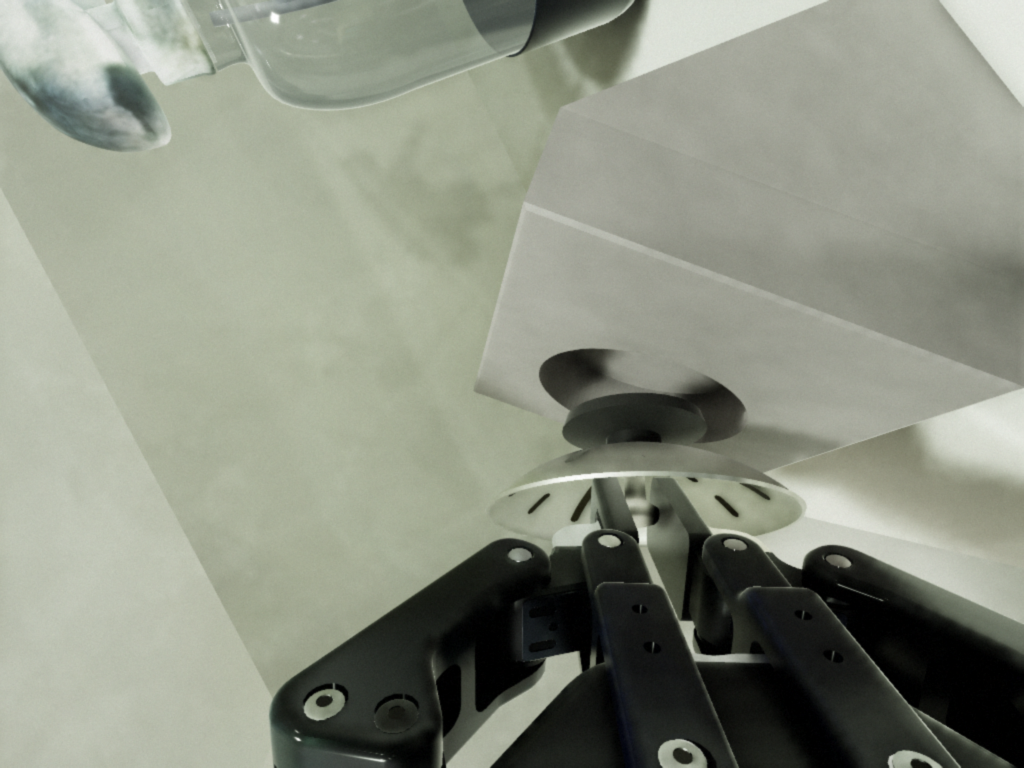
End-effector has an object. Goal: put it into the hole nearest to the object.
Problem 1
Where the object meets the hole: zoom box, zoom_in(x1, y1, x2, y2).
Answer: zoom_in(460, 260, 890, 690)
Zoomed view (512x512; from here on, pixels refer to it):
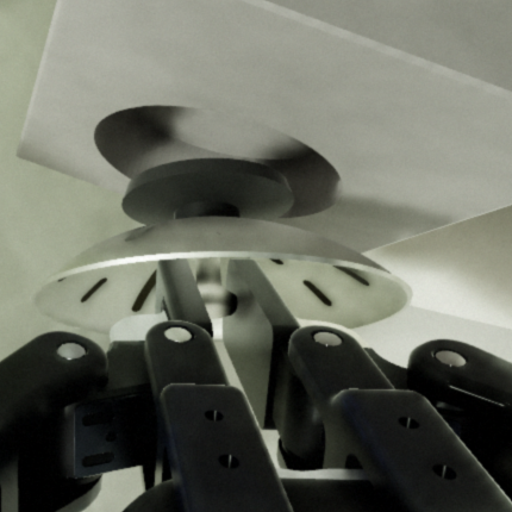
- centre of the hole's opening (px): (211, 168)
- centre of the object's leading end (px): (205, 191)
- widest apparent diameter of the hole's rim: 254 px
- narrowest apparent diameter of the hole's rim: 97 px
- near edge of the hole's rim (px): (225, 113)
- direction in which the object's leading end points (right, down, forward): [0.04, -0.90, 0.43]
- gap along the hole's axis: 6.9 mm
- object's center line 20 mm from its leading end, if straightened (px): (185, 266)
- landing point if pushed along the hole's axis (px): (211, 166)
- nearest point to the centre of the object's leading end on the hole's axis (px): (205, 192)

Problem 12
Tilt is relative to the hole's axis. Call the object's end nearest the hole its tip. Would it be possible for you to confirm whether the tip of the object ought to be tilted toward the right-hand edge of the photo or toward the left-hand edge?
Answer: It ought to be tilted toward the right-hand edge.

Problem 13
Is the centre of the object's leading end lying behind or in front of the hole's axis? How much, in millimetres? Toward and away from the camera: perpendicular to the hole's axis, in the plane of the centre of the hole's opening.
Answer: in front, 1.0 mm

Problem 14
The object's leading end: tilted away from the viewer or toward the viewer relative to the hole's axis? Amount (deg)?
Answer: away, 2°
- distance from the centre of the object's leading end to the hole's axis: 1.0 mm
